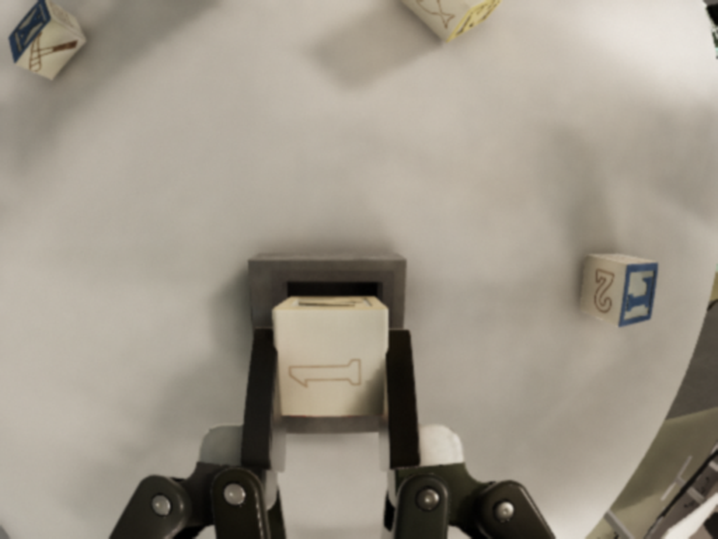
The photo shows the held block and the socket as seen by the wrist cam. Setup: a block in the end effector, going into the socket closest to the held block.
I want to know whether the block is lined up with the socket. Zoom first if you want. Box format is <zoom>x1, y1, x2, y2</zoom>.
<zoom>230, 230, 410, 410</zoom>
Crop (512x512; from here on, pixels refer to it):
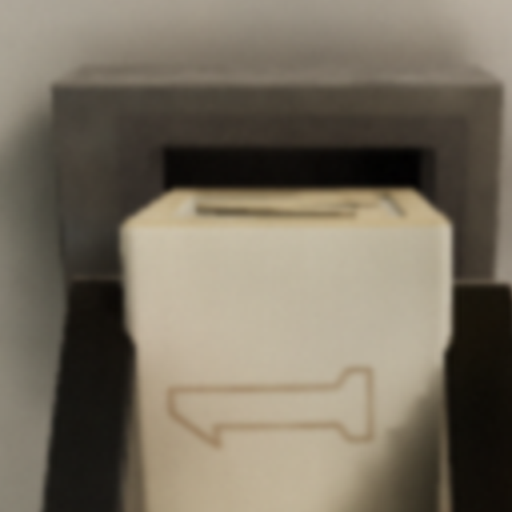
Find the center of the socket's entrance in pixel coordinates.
(293, 284)
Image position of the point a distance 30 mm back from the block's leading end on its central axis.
(288, 386)
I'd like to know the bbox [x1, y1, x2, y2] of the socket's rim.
[148, 145, 436, 408]
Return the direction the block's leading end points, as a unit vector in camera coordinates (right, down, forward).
[-0.06, -0.02, 1.00]
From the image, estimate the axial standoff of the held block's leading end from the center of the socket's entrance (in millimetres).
5 mm
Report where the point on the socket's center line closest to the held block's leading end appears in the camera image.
(294, 298)
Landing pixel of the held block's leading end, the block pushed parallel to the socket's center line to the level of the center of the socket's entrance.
(293, 296)
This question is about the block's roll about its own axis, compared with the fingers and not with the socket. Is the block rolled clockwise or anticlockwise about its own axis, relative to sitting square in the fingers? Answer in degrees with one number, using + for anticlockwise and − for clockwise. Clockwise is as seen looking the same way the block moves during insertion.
1
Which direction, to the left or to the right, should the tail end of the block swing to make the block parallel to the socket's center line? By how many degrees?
right, 1 degree
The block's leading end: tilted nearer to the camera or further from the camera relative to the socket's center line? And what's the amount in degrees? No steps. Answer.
further, 9 degrees
